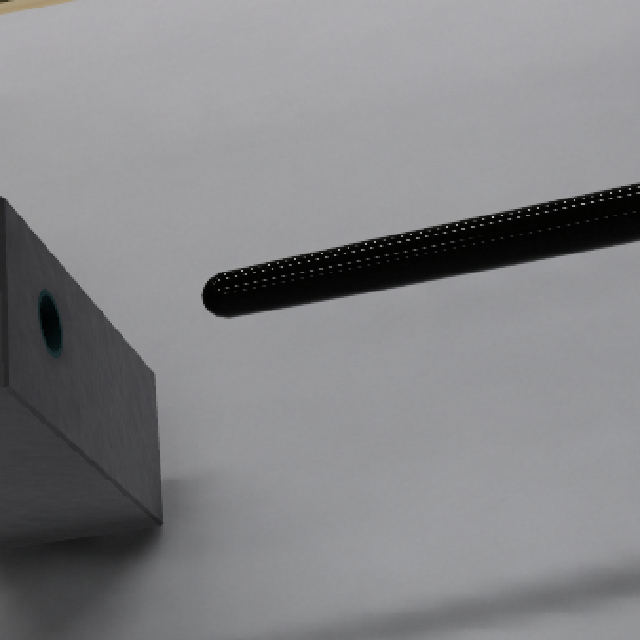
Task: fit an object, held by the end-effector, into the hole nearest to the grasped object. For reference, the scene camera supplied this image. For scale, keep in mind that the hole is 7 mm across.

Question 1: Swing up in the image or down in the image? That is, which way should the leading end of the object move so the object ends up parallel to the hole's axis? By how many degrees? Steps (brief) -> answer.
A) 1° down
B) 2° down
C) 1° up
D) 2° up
Leading end at (203, 300)
50 mm back along its center line: (616, 215)
If it were straight, that would be at (624, 230)
The difference has a component of 16.2 px up in the image
At about 8.63 px/mm, that's 16.2 / 8.63 = 1.9 mm
Its rear end leans asin(1.9 / 50) = 2° that way, so its leading end points down in the image
Answer: D
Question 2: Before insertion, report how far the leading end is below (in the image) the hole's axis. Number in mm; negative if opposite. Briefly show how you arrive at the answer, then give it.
Leading end at (203, 300), hole at (50, 323)
Gap along the axis ≈ 18.8 mm
Pushed straight in, it lands at (51, 325)
Its miss has a component of 1.6 px down in the image
Scale that way ≈ 8.36 px/mm
Offset = 1.6 / 8.36 = 0.2 mm
Answer: 0.2
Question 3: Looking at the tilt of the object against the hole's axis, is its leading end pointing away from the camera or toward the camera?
toward
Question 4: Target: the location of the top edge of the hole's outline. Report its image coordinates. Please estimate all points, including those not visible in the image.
(45, 294)
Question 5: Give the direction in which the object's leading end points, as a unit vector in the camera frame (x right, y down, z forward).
[-0.98, 0.20, 0.02]
